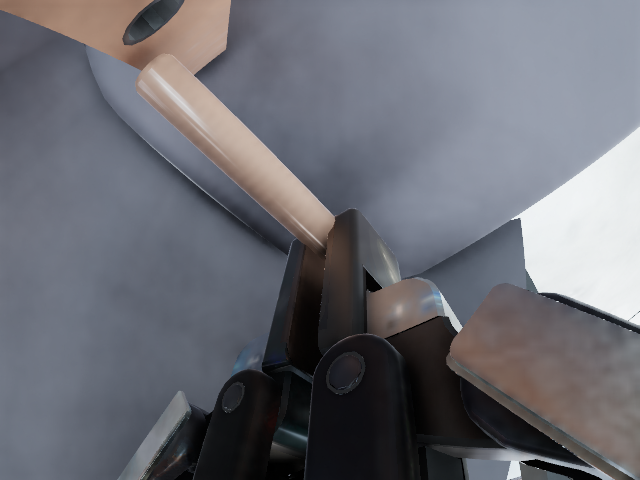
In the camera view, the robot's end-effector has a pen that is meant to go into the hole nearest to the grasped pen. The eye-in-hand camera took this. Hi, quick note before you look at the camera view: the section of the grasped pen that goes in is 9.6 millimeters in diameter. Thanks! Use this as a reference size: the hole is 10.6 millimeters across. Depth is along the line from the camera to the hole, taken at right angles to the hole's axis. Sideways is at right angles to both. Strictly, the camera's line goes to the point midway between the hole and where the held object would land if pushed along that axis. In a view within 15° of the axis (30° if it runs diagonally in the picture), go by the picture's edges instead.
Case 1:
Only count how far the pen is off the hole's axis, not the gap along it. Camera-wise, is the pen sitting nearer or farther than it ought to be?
farther
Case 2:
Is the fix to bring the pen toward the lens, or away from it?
Toward the lens, 7.6 mm.
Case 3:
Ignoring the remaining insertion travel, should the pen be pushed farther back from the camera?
No.
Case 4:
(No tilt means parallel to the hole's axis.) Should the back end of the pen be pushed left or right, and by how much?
Left, 5°
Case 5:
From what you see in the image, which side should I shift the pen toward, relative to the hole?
The right
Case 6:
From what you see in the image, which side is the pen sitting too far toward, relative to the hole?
The left
